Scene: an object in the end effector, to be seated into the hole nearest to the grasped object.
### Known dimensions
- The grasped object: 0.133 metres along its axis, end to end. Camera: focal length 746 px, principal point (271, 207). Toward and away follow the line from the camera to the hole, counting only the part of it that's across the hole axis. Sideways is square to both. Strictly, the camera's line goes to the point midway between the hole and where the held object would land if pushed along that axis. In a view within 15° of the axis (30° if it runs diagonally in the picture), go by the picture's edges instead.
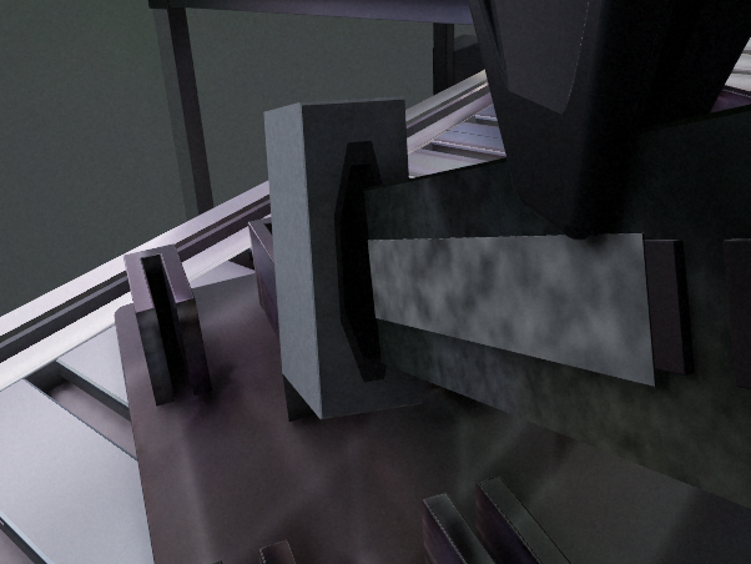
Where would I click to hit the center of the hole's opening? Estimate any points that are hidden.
(365, 263)
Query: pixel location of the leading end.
(376, 275)
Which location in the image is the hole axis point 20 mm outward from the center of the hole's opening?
(408, 280)
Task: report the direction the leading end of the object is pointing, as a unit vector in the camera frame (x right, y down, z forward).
[-0.24, 0.05, 0.97]
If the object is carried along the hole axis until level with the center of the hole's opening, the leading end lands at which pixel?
(367, 271)
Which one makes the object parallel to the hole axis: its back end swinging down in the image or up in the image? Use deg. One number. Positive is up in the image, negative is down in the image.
-7
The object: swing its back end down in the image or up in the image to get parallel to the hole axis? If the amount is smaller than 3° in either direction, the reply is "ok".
down
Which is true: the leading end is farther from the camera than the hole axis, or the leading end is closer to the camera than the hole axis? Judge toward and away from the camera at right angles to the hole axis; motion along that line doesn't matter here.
farther
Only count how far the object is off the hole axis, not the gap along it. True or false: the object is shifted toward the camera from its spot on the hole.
False
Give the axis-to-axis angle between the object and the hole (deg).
7°
